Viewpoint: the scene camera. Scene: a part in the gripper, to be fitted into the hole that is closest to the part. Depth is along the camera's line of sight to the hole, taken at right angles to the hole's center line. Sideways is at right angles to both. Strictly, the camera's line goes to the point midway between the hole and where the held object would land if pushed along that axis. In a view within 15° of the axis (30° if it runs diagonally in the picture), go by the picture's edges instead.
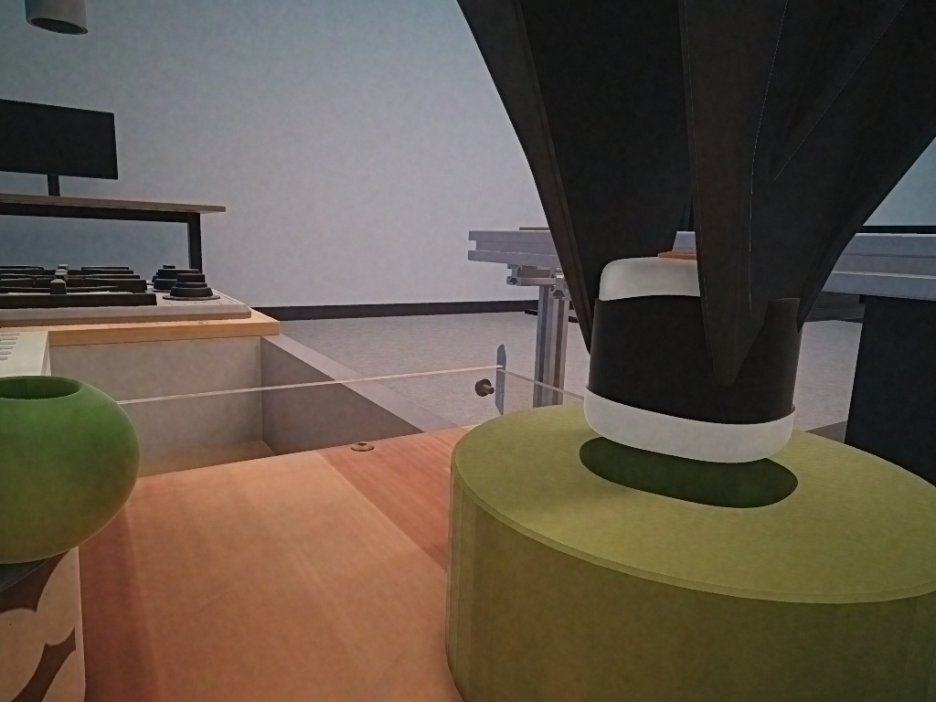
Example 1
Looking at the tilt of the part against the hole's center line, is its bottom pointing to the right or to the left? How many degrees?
0 degrees

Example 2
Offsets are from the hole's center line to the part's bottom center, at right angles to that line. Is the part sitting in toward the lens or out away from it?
out

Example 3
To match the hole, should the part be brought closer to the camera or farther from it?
Closer

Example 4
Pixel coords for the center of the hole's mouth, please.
(682, 463)

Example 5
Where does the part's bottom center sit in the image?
(681, 432)

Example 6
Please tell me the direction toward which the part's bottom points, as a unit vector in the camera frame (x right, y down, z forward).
[-0.04, 0.98, 0.18]

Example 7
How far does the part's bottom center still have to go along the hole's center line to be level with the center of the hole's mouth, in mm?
4.6 mm

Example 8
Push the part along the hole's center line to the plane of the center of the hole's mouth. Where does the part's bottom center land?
(678, 456)
